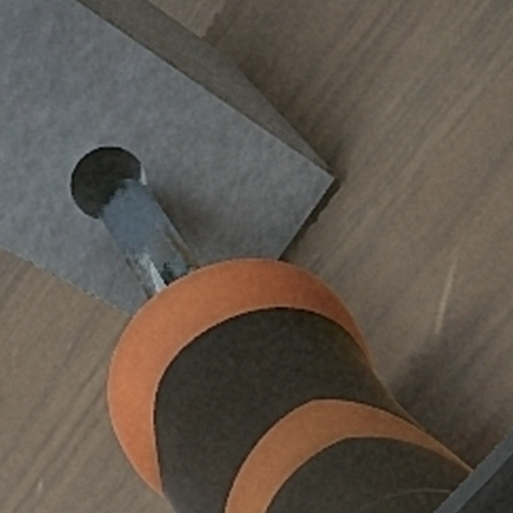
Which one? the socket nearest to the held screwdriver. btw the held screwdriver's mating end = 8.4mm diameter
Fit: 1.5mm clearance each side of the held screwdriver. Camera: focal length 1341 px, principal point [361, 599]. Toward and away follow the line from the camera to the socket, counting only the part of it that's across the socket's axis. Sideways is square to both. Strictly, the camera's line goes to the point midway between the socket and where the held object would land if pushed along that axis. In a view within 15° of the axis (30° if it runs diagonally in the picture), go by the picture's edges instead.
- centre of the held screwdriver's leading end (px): [125, 205]
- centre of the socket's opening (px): [108, 184]
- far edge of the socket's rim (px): [127, 214]
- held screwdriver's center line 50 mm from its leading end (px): [234, 377]
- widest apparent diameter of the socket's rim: 77 px
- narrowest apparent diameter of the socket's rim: 73 px
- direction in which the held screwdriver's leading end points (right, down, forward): [-0.39, -0.63, 0.68]
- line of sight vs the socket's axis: 26 degrees
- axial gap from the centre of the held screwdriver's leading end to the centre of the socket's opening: 1.4 mm
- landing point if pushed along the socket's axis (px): [123, 201]
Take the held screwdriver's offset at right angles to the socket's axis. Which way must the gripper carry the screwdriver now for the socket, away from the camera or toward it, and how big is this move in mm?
Toward the camera, 3.5 mm.
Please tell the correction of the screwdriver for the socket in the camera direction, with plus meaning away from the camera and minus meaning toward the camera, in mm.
-3.5 mm
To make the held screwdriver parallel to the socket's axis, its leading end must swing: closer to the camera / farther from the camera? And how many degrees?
farther, 2 degrees
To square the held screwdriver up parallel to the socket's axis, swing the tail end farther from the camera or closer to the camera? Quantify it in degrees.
closer, 2 degrees
